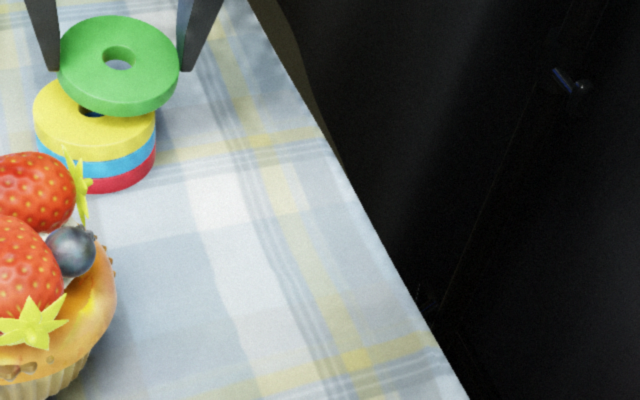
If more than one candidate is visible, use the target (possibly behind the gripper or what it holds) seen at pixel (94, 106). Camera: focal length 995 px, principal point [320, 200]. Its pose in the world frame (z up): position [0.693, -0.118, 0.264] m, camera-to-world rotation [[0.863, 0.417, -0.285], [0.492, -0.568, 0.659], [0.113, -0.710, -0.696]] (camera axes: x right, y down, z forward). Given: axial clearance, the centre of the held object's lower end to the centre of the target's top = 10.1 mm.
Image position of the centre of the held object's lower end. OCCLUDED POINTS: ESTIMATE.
[117, 72]
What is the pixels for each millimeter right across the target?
2.8
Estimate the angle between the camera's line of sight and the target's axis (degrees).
51
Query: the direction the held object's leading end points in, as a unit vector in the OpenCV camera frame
[-0.24, 0.59, 0.77]
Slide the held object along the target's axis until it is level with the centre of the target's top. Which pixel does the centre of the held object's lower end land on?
[118, 93]
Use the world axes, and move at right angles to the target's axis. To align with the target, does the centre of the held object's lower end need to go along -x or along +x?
-x
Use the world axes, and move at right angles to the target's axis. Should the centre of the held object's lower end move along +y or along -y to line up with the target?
-y
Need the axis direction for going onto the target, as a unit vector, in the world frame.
[0.00, 0.00, -1.00]
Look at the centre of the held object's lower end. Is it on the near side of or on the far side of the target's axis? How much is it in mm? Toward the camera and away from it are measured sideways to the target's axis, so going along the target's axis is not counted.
6.9 mm to the far side
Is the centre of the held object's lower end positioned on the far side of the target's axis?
yes
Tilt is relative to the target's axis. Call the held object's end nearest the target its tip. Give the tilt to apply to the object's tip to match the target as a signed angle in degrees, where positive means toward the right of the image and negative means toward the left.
+6°
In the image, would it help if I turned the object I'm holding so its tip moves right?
Yes
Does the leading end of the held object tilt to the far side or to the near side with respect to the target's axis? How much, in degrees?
9 degrees to the far side
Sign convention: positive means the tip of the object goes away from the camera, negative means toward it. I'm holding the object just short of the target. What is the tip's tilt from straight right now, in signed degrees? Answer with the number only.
9
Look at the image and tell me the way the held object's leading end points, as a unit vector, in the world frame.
[-0.18, 0.05, -0.98]
